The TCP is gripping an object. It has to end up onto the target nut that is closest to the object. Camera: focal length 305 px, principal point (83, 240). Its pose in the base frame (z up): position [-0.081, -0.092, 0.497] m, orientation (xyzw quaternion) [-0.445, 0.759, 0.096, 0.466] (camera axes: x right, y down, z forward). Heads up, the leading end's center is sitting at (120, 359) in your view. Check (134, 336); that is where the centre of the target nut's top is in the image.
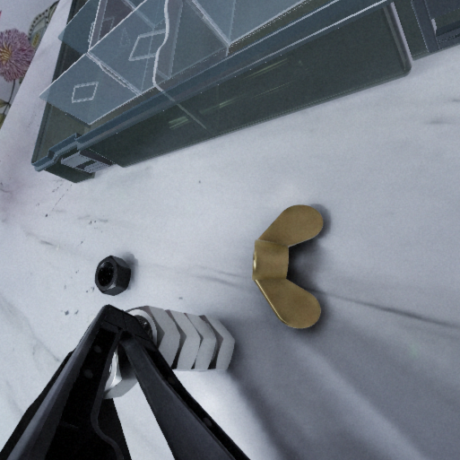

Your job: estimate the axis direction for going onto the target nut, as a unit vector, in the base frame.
[0.00, 0.00, -1.00]

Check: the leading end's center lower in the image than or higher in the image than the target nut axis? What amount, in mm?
9.1 mm lower

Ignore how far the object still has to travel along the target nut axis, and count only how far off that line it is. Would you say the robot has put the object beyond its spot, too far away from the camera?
Yes

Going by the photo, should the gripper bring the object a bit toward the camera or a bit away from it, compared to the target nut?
A bit toward the camera, 5.8 mm.

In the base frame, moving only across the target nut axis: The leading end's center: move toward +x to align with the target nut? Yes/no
Yes

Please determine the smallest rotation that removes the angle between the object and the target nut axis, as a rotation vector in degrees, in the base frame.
[3, 5, 0]

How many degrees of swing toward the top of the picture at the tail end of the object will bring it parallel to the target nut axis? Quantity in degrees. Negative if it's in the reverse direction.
5

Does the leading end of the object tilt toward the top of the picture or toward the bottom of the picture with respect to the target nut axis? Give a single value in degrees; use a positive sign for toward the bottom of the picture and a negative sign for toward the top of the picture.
-5

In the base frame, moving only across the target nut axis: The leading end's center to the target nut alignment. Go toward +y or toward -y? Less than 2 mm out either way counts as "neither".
-y

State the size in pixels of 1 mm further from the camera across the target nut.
1.8

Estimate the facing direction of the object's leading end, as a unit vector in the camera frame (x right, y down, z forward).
[0.80, 0.18, 0.57]

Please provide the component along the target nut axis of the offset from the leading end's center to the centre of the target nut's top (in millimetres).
1.9

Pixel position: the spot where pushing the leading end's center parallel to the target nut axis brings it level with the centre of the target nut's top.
(123, 359)
